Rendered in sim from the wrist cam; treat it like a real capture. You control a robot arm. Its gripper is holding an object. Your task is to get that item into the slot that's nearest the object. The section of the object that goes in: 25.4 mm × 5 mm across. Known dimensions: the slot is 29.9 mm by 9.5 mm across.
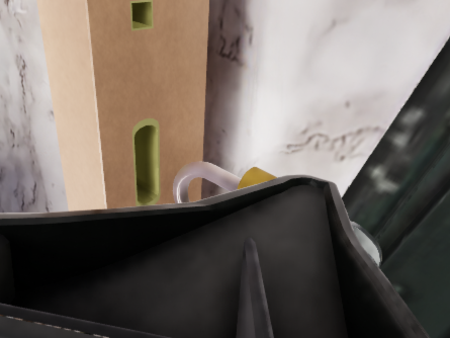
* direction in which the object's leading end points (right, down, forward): [-0.82, -0.46, 0.33]
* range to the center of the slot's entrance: 15.7 cm

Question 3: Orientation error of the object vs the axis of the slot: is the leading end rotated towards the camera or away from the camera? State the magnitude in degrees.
towards, 15 degrees

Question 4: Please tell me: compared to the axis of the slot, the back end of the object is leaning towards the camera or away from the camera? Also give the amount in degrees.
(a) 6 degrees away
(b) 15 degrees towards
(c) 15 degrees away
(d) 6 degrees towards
c
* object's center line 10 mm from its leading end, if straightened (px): (195, 194)
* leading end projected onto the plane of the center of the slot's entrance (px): (147, 165)
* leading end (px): (174, 181)
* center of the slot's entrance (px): (147, 166)

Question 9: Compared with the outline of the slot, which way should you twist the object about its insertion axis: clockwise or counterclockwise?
Twist it counterclockwise.

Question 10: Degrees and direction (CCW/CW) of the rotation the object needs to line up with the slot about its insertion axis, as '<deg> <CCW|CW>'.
2 CCW
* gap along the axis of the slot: 14.6 mm
